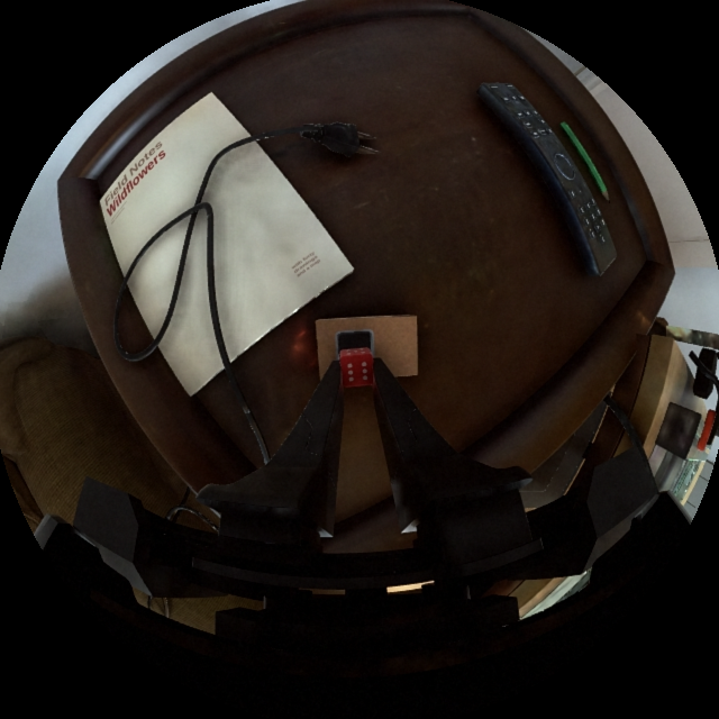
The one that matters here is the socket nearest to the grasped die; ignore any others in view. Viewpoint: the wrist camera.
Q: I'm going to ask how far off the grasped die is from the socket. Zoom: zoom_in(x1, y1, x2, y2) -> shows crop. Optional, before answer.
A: zoom_in(300, 290, 420, 410)
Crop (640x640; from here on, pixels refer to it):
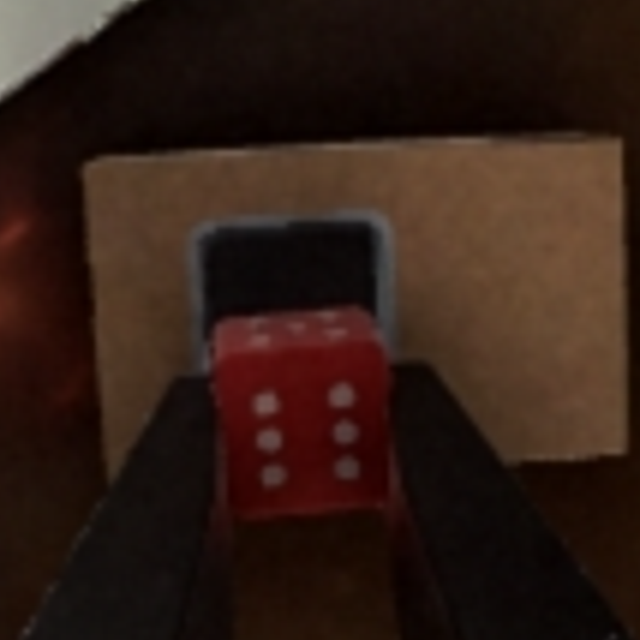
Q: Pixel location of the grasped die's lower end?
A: (297, 386)
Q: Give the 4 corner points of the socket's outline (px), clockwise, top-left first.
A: (195, 229), (382, 218), (390, 402), (208, 413)
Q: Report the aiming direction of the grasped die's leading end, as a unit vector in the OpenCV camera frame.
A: [-0.07, -0.27, 0.96]
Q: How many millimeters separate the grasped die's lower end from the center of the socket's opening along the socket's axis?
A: Can't tell exactly from nearly end-on: about 0 to 13 mm. A look from the side would help.
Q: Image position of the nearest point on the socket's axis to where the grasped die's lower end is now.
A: (295, 320)
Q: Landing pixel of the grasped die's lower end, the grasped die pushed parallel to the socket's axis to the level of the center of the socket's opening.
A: (296, 382)
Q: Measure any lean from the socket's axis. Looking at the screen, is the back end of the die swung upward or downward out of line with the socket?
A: downward
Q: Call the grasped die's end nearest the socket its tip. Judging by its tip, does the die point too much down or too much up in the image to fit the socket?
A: up
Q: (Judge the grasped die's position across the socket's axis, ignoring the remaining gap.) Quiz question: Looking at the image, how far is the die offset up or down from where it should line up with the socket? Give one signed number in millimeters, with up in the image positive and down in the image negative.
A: -6.0 mm
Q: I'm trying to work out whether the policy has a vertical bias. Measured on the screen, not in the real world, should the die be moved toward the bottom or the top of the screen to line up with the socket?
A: Top
